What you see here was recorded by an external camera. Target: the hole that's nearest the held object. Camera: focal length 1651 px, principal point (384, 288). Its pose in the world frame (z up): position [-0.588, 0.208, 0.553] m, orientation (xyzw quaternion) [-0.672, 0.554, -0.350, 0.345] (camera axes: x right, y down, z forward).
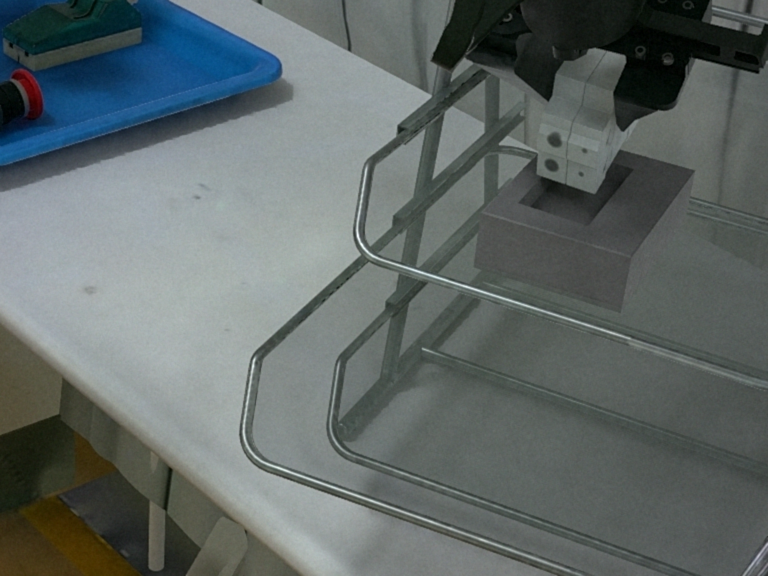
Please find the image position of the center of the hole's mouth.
(577, 185)
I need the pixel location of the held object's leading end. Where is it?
(588, 146)
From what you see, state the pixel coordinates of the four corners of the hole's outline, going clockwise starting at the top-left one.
(567, 148), (635, 167), (588, 225), (516, 204)
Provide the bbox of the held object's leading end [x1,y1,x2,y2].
[534, 101, 640, 194]
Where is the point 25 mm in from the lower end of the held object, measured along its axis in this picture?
(592, 108)
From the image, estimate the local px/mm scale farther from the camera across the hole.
0.9
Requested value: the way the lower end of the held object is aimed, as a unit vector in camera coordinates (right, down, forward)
[0.02, 0.72, 0.70]
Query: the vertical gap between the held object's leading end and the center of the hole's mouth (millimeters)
10.8
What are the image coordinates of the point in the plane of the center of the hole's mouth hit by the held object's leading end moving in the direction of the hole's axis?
(585, 165)
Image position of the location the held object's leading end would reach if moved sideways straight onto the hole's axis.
(580, 166)
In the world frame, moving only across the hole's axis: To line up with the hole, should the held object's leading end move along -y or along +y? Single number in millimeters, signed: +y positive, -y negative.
3.2
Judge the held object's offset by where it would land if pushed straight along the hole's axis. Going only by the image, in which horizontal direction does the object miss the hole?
Rightward
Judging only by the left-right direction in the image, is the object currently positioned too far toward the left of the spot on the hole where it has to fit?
No
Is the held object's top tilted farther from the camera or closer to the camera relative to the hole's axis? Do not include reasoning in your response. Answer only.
closer
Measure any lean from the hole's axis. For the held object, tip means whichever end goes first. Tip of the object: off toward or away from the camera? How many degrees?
Away, 14°
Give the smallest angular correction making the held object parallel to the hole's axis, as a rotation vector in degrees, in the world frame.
[4, 14, 0]
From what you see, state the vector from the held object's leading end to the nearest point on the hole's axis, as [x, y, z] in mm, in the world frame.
[-24.4, 3.2, 0.0]
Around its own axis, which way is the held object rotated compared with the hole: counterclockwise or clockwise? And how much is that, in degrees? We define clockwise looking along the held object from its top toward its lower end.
0 degrees
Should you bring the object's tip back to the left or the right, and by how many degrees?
The left, 4°
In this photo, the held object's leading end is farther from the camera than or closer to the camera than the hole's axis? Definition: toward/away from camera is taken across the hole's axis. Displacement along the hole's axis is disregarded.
farther
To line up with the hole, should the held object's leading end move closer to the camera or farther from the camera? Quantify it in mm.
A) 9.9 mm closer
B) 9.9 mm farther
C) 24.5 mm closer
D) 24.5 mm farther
C
